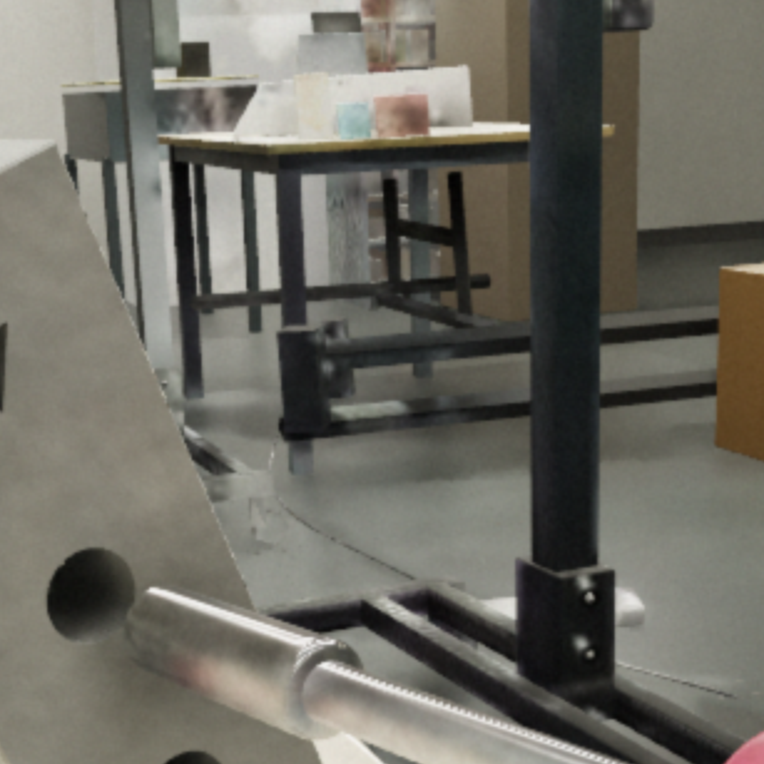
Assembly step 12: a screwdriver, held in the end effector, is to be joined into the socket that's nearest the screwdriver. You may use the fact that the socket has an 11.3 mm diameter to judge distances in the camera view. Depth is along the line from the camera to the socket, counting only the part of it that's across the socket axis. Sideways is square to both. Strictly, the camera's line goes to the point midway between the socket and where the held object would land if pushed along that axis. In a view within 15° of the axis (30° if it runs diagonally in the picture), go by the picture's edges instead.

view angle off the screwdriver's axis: 31 deg
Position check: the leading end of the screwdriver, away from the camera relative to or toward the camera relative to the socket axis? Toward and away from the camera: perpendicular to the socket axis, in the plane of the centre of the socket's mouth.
away
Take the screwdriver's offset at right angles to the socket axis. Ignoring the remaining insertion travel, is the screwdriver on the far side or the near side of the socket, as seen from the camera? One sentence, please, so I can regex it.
It is on the far side.
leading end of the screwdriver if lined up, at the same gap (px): (127, 613)
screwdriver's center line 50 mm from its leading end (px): (432, 732)
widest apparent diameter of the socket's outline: 99 px
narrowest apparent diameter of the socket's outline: 86 px
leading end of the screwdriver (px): (161, 628)
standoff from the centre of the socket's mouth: 8.7 mm
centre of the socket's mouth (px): (91, 596)
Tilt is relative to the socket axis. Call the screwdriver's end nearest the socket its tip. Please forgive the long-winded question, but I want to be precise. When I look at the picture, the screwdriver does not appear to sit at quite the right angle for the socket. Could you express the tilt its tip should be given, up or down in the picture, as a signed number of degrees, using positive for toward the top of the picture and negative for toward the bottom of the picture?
+2°
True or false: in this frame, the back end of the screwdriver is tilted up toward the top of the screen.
True
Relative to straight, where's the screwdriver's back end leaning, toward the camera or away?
It's leaning toward the camera.
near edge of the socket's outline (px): (51, 577)
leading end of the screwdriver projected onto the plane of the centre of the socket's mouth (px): (125, 611)
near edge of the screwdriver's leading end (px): (126, 611)
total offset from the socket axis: 4.9 mm
